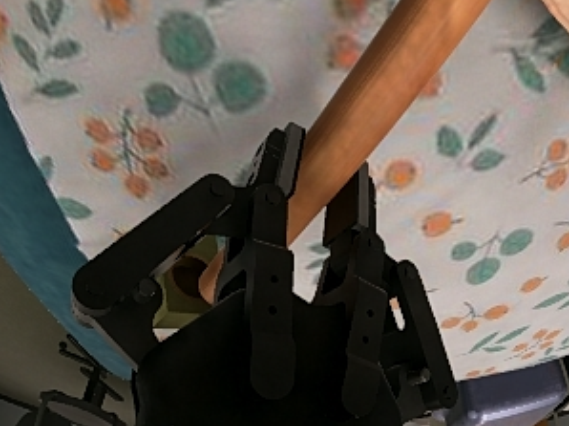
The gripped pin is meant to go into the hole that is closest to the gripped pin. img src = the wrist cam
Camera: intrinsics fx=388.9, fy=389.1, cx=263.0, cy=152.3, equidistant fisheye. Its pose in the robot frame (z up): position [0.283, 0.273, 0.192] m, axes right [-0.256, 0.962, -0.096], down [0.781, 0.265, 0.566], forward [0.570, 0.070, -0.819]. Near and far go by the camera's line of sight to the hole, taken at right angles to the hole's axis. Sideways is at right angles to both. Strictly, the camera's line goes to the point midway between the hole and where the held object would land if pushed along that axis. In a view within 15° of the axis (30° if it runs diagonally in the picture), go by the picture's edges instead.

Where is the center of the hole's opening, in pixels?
(194, 276)
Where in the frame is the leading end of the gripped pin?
(217, 289)
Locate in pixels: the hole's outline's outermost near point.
(180, 290)
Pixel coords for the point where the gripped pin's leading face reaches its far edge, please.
(228, 277)
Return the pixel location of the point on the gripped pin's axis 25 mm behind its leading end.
(234, 268)
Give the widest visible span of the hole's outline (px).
48
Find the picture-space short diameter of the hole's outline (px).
36
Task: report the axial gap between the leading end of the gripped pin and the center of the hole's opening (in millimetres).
9.4
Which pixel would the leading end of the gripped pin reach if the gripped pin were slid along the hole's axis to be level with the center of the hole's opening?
(210, 295)
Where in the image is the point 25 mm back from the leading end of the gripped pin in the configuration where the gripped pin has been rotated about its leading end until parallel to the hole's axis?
(237, 269)
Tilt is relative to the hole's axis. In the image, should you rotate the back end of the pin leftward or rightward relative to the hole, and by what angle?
Rightward, 4°
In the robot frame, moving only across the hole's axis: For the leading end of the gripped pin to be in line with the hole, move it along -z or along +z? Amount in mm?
8.2 mm -z
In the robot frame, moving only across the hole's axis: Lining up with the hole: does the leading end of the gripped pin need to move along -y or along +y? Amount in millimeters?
12.5 mm -y
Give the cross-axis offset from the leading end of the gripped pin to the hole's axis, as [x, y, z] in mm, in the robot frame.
[-3.8, -12.5, -8.2]
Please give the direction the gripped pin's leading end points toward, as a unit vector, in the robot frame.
[0.97, -0.22, -0.01]
